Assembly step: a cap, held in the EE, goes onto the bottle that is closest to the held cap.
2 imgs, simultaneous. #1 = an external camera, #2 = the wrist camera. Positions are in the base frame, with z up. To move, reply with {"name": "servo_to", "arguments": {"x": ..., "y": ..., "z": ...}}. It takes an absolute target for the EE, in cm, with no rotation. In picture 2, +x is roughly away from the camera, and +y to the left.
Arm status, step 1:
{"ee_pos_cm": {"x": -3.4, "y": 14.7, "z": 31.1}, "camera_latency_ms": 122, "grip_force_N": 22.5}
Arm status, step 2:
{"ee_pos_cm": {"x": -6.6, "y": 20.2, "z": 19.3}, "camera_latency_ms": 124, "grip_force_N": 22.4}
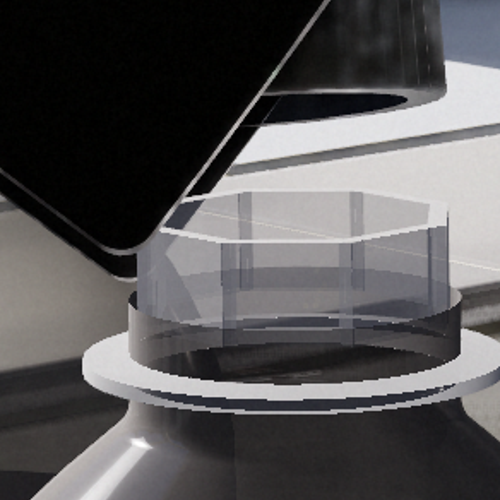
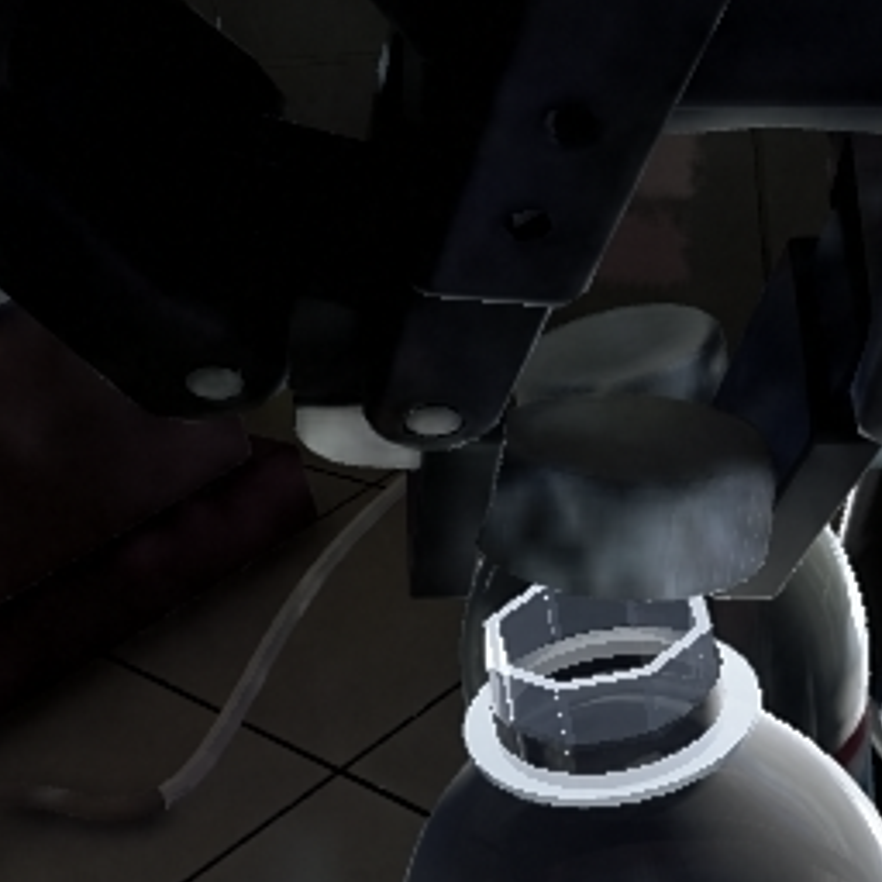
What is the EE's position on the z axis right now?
19.3 cm
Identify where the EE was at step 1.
{"x": -3.4, "y": 14.7, "z": 31.1}
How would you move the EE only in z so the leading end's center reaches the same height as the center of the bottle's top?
{"name": "servo_to", "arguments": {"x": -6.6, "y": 20.2, "z": 18.6}}
